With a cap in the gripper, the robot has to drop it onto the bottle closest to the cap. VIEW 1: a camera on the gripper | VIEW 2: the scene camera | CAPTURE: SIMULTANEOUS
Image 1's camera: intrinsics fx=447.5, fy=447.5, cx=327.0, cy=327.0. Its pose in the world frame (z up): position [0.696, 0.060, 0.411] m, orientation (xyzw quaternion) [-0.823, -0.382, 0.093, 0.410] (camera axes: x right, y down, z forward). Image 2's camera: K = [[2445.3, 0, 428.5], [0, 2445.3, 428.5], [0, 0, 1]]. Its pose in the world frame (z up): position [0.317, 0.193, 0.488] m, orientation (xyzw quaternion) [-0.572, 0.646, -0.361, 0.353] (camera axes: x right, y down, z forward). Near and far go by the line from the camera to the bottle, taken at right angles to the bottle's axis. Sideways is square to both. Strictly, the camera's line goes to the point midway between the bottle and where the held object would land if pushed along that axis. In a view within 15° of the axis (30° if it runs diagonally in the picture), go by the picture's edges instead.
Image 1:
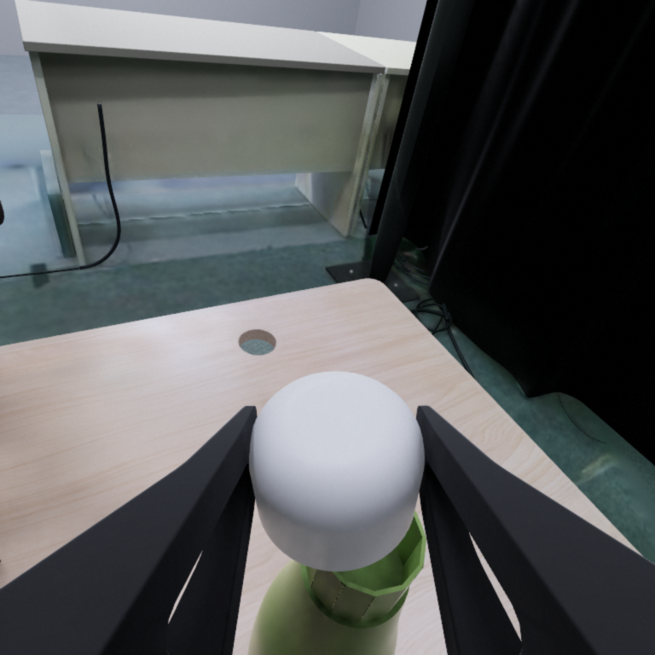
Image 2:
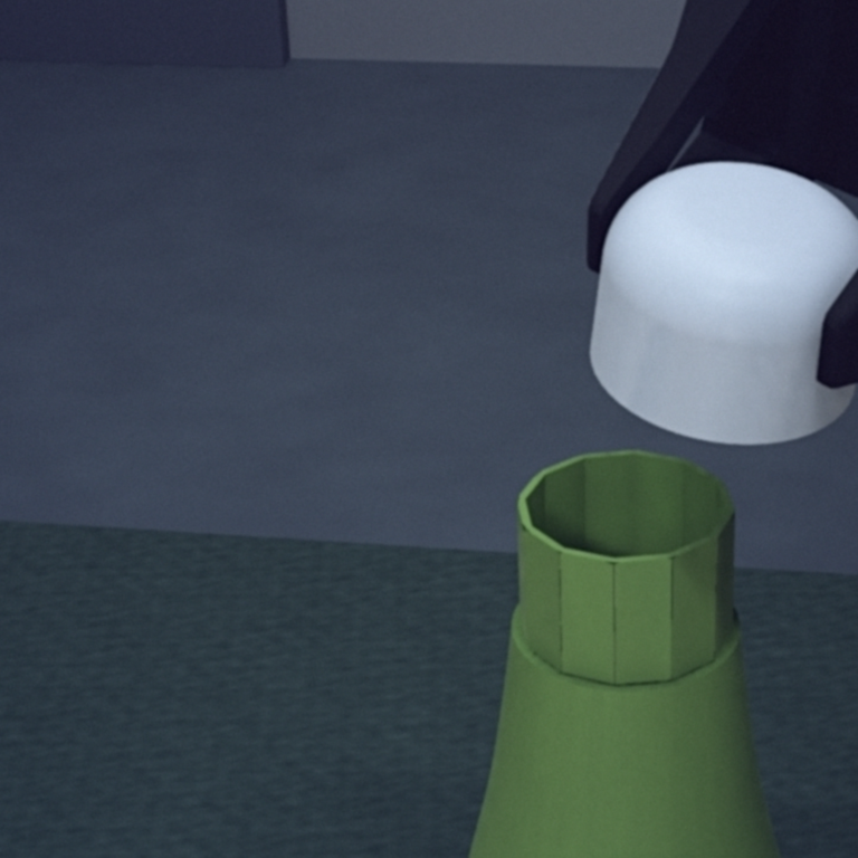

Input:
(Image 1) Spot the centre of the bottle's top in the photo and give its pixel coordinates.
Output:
(371, 532)
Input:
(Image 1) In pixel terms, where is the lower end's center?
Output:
(335, 488)
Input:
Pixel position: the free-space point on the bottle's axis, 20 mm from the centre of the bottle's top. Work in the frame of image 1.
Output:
(385, 502)
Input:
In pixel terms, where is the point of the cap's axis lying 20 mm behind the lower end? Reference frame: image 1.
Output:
(337, 444)
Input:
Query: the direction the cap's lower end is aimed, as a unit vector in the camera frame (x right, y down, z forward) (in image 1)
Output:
[0.00, 0.77, 0.64]
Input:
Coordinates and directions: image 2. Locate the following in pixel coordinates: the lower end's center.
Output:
(722, 365)
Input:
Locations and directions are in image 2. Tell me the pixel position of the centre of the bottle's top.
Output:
(625, 504)
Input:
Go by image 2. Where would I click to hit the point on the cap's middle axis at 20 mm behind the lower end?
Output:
(739, 261)
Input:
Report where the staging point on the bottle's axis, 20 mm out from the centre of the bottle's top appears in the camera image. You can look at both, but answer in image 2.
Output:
(624, 402)
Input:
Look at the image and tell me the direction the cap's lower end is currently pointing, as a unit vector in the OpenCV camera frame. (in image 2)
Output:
[-0.06, 0.81, 0.59]
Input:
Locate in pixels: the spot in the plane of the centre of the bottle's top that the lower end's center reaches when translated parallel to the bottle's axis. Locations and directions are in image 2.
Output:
(719, 526)
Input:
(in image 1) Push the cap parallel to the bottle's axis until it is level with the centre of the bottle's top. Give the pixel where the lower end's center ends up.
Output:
(319, 538)
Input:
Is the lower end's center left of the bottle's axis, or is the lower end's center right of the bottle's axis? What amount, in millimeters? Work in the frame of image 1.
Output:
14 mm left
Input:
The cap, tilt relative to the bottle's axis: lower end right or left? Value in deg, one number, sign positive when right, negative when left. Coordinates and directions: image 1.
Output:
8.8
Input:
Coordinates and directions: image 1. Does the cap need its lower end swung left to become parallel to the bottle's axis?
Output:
yes
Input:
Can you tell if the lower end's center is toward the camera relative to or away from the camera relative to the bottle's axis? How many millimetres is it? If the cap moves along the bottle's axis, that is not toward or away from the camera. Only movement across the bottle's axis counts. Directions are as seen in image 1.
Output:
10 mm toward
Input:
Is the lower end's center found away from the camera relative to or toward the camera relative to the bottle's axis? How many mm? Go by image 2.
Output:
7 mm toward
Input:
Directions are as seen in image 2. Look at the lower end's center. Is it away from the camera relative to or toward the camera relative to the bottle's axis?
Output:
toward
